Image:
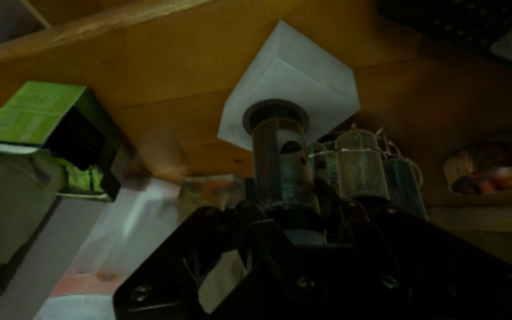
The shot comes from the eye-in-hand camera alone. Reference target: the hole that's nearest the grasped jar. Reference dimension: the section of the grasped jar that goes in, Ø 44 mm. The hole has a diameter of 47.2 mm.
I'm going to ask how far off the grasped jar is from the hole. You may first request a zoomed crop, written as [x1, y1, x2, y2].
[200, 80, 440, 320]
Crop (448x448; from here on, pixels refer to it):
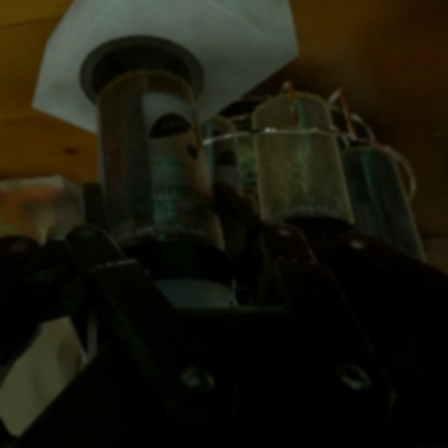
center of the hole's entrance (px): (140, 82)
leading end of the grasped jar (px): (144, 102)
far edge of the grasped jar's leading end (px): (142, 132)
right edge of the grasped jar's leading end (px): (191, 100)
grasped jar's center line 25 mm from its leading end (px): (149, 145)
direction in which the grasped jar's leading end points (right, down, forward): [-0.03, -0.80, 0.60]
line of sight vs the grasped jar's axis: 47°
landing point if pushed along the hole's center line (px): (145, 83)
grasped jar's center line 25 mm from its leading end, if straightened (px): (141, 147)
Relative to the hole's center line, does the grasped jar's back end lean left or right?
right
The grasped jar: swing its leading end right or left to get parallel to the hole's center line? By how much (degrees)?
7° right
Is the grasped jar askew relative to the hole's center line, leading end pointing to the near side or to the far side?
far side
